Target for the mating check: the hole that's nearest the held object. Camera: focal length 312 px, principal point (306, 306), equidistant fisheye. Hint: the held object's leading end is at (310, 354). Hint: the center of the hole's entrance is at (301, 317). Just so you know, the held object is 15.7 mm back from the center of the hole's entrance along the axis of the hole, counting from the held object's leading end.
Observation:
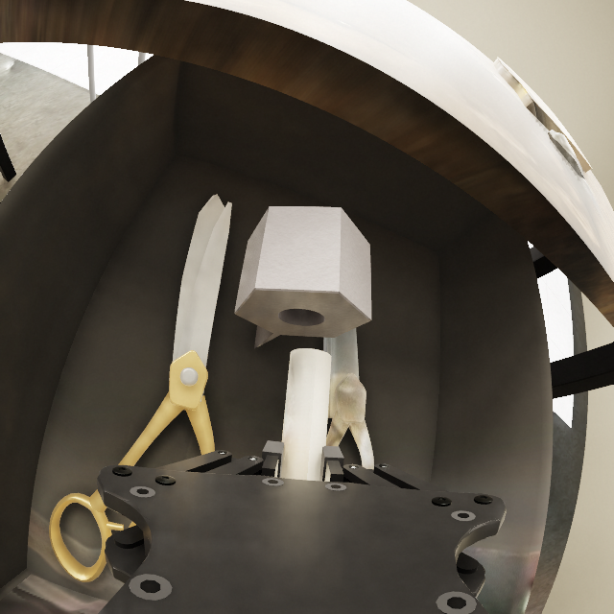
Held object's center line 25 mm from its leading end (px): (306, 410)
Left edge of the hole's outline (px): (277, 315)
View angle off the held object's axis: 73°
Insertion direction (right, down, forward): [0.07, -0.92, 0.39]
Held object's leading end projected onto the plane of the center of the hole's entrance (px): (313, 321)
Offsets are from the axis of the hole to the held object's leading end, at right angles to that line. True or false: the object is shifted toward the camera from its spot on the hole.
False
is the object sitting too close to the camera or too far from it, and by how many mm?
too far from the camera, 3.8 mm
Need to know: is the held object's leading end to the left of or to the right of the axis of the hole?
Right
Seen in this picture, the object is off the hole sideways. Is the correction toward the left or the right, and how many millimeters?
Toward the left, 5.5 mm
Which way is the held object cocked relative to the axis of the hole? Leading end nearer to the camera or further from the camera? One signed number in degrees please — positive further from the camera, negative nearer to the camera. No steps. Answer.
+3
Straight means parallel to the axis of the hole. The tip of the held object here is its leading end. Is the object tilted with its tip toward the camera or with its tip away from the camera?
It's tilted 3° with its tip away from the camera.
